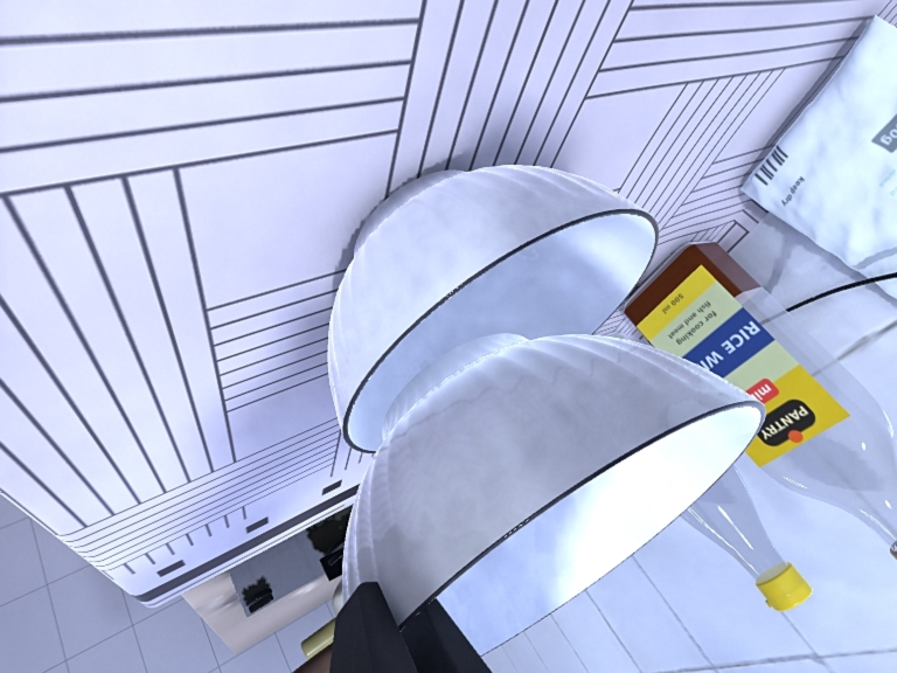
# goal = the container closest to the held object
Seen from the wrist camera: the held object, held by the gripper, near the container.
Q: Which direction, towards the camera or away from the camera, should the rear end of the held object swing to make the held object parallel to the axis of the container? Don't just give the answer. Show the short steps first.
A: If it were straight, the held object would be seen about 74° from end-on
It's seen about 62° from end-on
Its rear end leans 74 - 62 = 12° towards the camera, so its leading end points away from the camera
=> away
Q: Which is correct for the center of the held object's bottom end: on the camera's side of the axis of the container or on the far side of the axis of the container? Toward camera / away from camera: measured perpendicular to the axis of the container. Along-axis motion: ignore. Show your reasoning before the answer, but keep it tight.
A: Leading end at [462, 399], container at [508, 349]
Gap along the axis ≈ 6.6 mm
Pushed straight in, it lands at [451, 382]
Its miss has a component of 5.9 px towards the camera
Scale that way ≈ 0.98 px/mm
Offset = 5.9 / 0.98 = 6.0 mm
=> camera's side
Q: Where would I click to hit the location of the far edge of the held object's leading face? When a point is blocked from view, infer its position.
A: [487, 427]
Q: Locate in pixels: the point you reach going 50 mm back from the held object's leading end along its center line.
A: [561, 543]
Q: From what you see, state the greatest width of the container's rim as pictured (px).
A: 369 px
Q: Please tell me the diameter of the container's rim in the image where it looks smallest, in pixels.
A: 117 px
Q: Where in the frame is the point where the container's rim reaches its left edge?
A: [364, 449]
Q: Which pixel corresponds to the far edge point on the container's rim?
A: [525, 387]
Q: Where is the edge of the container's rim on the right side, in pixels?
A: [654, 248]
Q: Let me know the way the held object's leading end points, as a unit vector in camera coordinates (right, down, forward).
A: [-0.49, -0.67, 0.56]
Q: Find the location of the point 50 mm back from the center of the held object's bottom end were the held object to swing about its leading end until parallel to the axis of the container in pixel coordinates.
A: [561, 548]
